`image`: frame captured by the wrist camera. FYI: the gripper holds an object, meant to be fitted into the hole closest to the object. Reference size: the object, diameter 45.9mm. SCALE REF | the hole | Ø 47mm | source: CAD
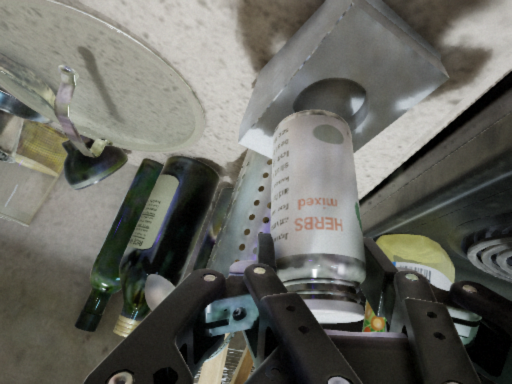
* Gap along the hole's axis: 13.8 mm
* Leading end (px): (311, 132)
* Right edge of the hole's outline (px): (370, 104)
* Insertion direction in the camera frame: [0.04, -0.80, 0.60]
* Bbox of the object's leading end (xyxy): [275, 107, 348, 153]
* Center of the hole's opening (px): (330, 111)
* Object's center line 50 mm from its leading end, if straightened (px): (316, 200)
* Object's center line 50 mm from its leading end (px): (314, 207)
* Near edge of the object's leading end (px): (306, 108)

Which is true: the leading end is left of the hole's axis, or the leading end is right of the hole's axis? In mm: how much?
Left, 12.7 mm

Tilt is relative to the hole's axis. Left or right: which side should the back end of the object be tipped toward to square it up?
Right

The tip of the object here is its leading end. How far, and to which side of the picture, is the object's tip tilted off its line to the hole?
2° to the right
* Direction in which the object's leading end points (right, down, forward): [0.05, -0.88, 0.47]
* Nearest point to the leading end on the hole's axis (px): (332, 126)

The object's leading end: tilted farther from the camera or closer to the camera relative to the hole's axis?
Closer

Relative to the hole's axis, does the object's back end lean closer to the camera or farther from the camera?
Farther
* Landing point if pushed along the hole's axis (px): (309, 117)
